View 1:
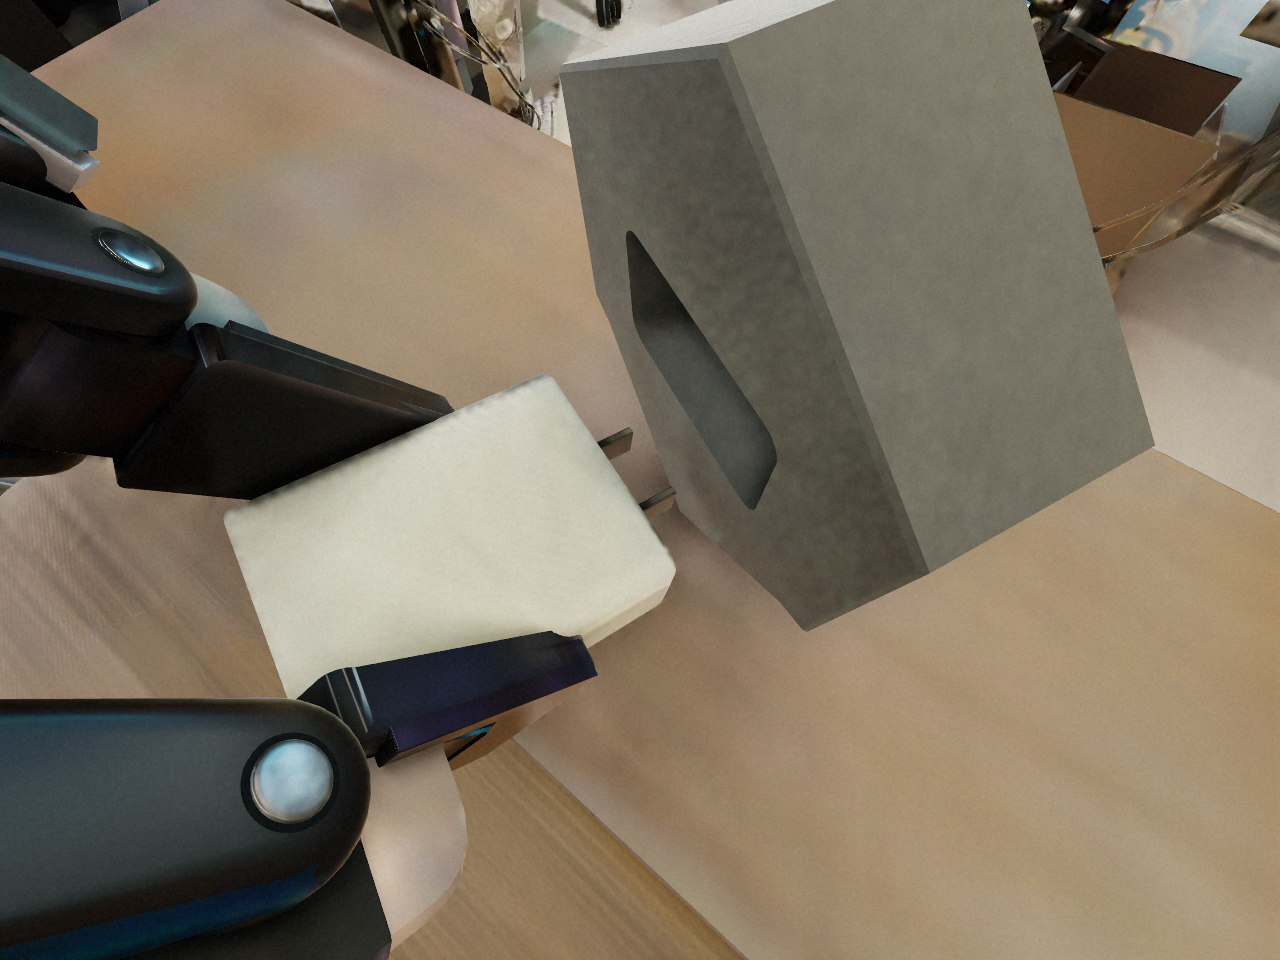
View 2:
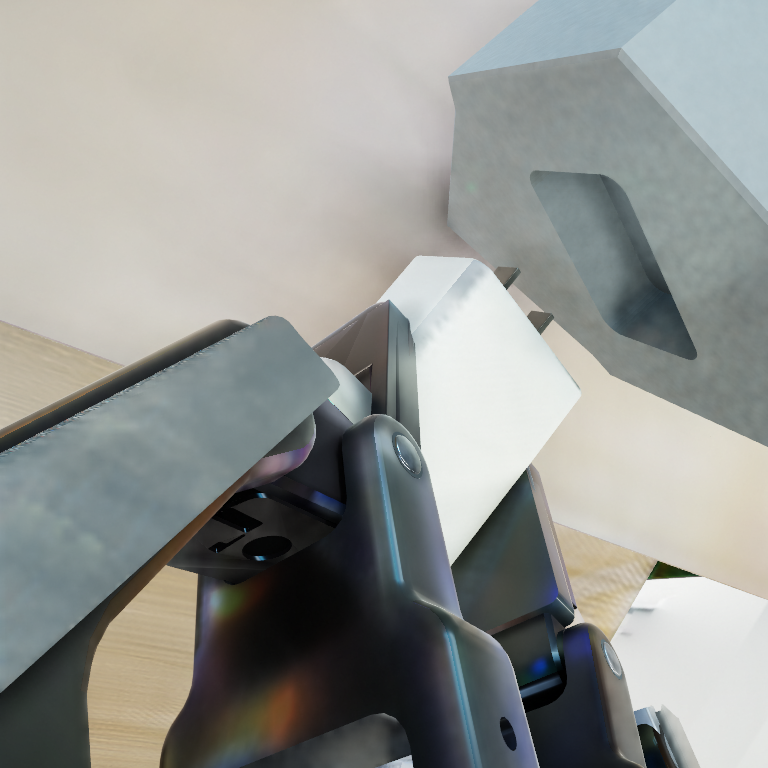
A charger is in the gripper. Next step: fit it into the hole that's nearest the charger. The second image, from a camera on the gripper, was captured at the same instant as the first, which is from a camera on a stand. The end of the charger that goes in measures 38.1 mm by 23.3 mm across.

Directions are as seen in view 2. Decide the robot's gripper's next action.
Swing the charger's tail end 9° up in the image and 5° away from the camera, pivoting on its leading end. Shift the charger 7.0 mm down in the image and 16.1 mm toward the camera. Then slide it straight in.

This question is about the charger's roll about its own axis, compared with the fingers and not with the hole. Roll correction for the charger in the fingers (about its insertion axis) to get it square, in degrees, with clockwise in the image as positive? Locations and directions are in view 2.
-2°

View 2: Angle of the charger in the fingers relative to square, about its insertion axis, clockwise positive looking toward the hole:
+2°

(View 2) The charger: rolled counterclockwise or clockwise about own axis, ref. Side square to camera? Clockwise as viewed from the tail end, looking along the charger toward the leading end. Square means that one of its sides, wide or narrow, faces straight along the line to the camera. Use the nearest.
clockwise
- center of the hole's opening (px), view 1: (691, 376)
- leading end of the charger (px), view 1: (650, 466)
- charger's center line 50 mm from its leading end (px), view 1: (351, 624)
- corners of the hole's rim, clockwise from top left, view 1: (624, 218), (782, 450), (751, 517), (633, 328)
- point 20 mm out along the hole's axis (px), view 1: (563, 436)
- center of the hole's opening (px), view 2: (612, 266)
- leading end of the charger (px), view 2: (526, 291)
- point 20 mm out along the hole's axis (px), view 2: (527, 342)
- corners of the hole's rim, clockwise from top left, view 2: (522, 168), (618, 175), (703, 365), (608, 330)
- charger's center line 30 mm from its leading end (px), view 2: (433, 409)
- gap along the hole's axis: 8.5 mm
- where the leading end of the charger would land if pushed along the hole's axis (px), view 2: (558, 263)
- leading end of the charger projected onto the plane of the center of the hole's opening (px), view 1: (695, 444)

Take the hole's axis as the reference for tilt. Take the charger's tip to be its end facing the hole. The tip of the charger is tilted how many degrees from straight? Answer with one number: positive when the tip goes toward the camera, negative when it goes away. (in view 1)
-11°

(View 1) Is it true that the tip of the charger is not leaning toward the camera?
Yes

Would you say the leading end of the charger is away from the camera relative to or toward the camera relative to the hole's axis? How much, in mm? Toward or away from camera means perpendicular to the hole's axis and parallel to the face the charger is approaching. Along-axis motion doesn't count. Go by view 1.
away, 14.6 mm

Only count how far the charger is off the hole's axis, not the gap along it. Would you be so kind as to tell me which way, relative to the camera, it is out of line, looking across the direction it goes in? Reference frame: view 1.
Away from the camera
